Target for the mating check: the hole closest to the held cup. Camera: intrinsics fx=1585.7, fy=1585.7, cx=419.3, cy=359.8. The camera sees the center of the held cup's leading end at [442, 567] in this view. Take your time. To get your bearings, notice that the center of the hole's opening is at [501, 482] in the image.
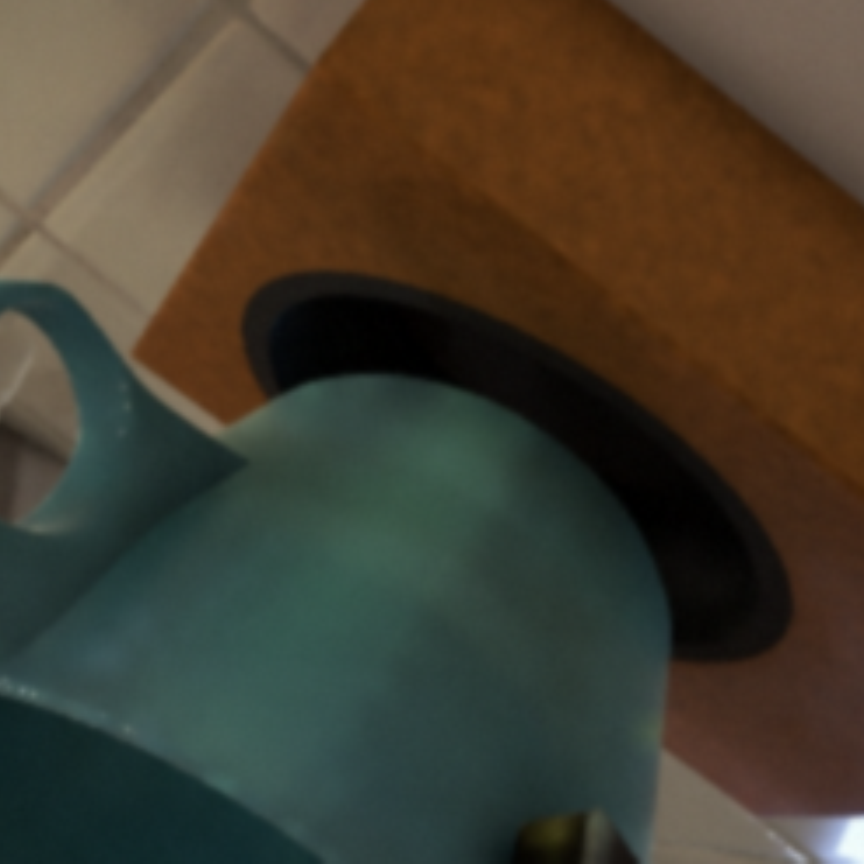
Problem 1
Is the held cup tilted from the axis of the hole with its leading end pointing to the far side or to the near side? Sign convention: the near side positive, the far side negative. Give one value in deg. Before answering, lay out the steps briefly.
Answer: If it were straight, the held cup would be seen about 71° from end-on
It's seen about 48° from end-on
Its back end leans 71 - 48 = 23° to the near side, so its leading end points to the far side
Final answer: -23
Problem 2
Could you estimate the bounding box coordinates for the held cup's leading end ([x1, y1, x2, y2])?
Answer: [236, 367, 671, 743]
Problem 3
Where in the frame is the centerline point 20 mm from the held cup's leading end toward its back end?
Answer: [374, 674]
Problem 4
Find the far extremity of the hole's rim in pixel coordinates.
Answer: [453, 559]
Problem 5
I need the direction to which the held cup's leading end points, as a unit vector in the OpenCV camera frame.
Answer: [0.41, -0.53, 0.74]
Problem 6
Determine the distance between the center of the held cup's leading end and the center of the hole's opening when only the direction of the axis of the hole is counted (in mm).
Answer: 14.2
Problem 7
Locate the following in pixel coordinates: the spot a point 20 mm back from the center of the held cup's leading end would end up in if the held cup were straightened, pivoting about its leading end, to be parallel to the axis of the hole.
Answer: [360, 700]
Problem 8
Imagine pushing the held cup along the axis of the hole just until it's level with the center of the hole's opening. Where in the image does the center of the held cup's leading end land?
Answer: [497, 480]
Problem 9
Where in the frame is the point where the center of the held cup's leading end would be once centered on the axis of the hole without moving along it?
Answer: [447, 570]
